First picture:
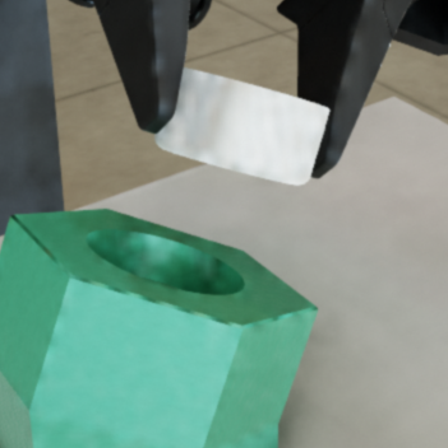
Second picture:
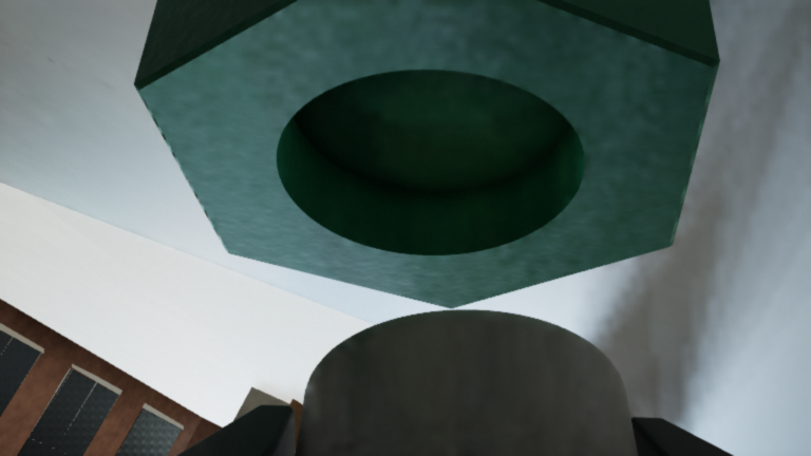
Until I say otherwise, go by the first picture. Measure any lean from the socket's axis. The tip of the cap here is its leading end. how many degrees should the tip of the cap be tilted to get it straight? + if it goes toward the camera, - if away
-8.4°
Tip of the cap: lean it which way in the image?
Left
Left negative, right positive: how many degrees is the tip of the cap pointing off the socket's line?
3.0°
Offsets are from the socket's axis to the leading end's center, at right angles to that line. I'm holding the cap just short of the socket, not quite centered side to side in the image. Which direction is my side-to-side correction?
Leftward.
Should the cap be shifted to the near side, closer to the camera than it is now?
No
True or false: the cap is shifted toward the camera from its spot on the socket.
True
